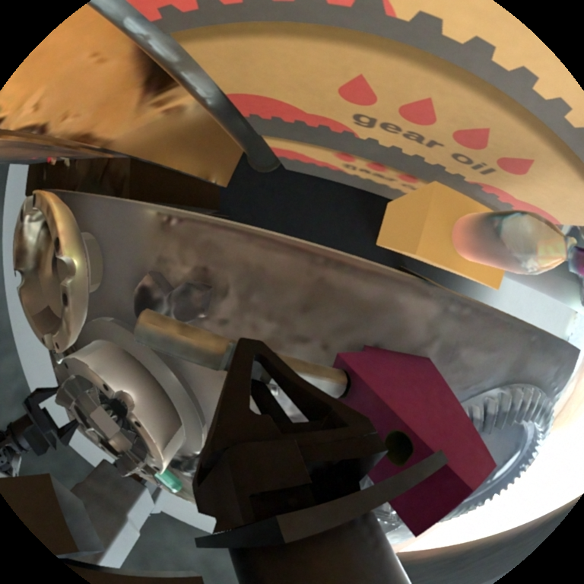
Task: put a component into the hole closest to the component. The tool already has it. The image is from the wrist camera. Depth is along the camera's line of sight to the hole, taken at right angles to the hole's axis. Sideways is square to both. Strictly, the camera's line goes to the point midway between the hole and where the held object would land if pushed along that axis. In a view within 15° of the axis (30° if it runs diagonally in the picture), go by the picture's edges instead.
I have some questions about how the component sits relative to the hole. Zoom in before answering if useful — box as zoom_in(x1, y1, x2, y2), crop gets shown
zoom_in(240, 320, 380, 460)
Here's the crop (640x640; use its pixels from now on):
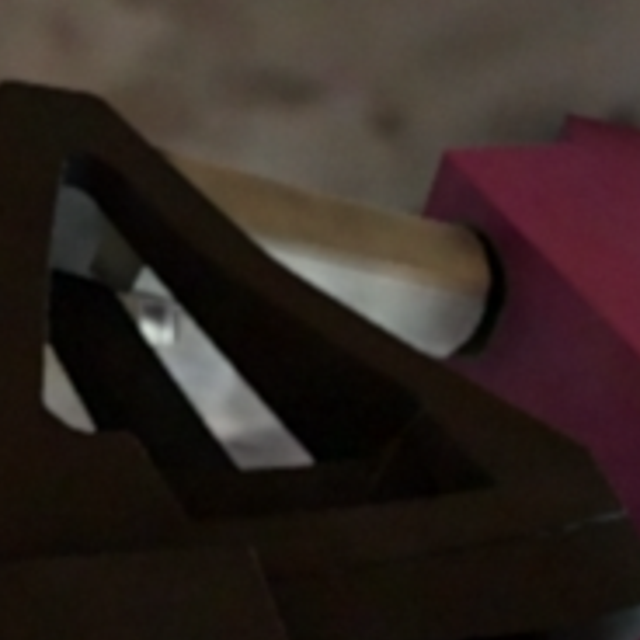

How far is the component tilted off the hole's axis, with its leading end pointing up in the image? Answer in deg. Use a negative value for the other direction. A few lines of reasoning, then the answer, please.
Leading end at x=453, y=294
50 mm back along its center line: x=139, y=220
If it were straight, that would be at x=130, y=320
The difference has a component of 99.2 px up in the image
At about 7.61 px/mm, that's 99.2 / 7.61 = 13.0 mm
Its back end leans asin(13.0 / 50) = 15° that way, so its leading end points down in the image
=> -15

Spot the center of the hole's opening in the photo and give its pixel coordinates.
x=464, y=290

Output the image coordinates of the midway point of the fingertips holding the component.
x=26, y=154

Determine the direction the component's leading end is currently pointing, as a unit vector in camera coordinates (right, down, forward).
[0.89, 0.34, 0.30]

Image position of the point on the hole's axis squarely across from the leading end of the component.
x=445, y=293

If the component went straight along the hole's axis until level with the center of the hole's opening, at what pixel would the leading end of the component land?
x=472, y=291
